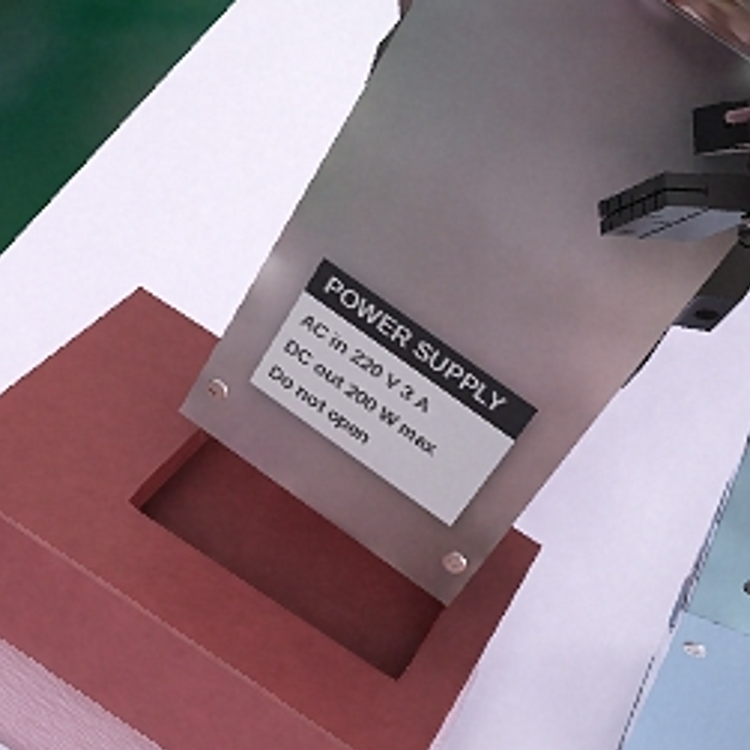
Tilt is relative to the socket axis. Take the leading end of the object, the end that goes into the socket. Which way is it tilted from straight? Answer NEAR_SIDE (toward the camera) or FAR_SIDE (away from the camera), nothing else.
NEAR_SIDE

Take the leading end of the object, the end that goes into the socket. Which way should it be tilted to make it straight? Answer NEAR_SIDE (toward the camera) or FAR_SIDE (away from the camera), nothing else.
FAR_SIDE

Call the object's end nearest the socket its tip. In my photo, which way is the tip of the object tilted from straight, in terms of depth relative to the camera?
Toward the camera

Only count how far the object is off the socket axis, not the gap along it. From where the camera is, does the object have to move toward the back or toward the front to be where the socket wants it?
front

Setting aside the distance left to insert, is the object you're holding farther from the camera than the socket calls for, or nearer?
Farther

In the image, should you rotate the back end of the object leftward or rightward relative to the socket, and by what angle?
Leftward, 4°

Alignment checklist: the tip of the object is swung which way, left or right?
left

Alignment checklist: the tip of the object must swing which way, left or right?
right
